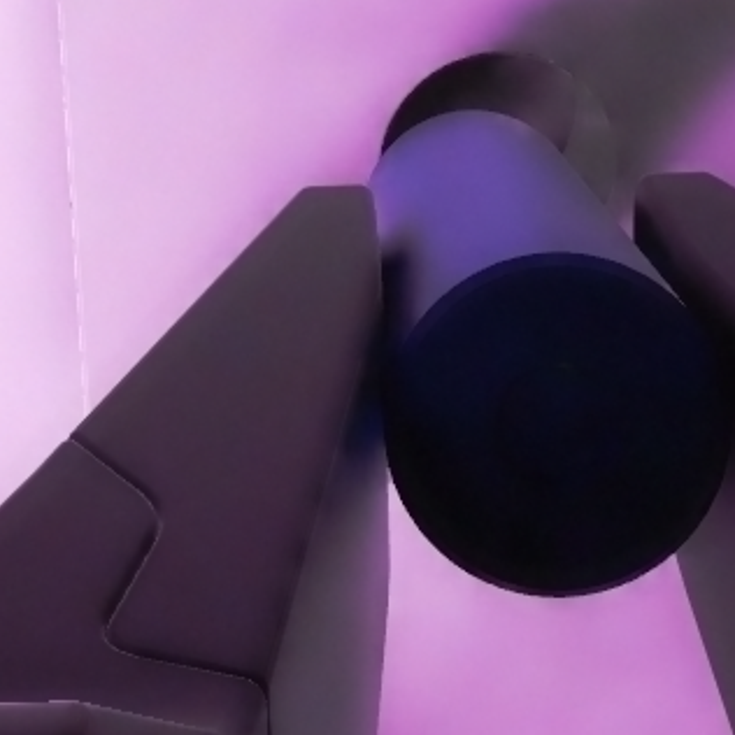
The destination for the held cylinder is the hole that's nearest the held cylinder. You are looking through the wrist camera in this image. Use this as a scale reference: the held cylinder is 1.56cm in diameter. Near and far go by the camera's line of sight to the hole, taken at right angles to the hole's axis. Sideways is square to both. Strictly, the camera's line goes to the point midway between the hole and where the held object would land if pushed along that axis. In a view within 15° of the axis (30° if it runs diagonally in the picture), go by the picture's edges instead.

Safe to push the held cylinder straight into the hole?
Not yet. Swing the held cylinder's rear end 11° farther from the camera, pivoting on its leading end. Shift the held cylinder 3 mm right and 2 mm closer to the camera. Then guide it straight in.
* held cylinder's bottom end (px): [471, 220]
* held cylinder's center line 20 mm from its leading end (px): [498, 283]
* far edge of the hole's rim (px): [543, 267]
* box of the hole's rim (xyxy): [381, 53, 613, 277]
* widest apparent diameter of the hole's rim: 235 px
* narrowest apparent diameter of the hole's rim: 220 px
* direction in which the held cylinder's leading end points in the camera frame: [0.00, -0.03, 1.00]
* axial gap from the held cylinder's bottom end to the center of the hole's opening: 3 mm
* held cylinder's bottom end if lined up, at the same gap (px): [505, 180]
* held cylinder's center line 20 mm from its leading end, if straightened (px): [521, 341]
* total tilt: 11°
